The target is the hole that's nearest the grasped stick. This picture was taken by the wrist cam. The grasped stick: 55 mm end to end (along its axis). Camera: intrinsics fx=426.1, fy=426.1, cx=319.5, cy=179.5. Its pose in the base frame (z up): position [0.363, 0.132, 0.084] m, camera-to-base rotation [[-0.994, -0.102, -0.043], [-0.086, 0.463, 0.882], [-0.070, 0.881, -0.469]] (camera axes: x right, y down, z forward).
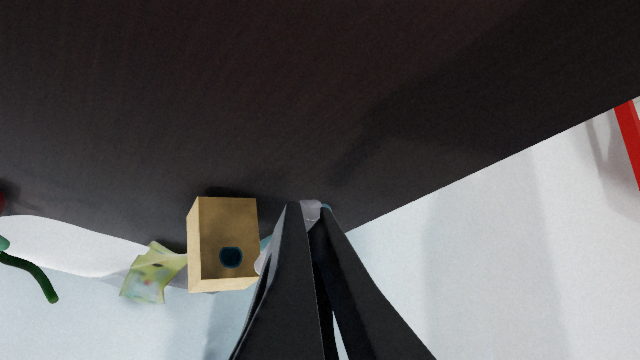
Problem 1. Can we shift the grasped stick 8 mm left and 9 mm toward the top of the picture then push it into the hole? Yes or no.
No. Tilt the grasped stick's back end 5° right and 3° toward the bottom of the picture, pivoting on its leading end. Then make that move, and slide it straight in.
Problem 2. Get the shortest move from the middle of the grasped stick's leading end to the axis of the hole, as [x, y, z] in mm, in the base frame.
[7.9, -2.9, -8.2]
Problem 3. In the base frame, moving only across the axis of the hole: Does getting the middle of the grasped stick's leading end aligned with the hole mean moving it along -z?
Yes
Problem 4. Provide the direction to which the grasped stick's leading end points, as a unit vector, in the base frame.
[0.26, 0.97, 0.04]
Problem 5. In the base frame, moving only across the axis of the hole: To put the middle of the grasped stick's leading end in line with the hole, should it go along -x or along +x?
+x
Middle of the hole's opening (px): (231, 256)
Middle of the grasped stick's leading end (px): (263, 266)
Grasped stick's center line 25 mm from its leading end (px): (281, 244)
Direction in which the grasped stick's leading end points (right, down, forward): [-0.34, 0.46, 0.82]
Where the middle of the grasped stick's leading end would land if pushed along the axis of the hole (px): (246, 278)
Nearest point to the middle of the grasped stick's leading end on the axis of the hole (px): (246, 241)
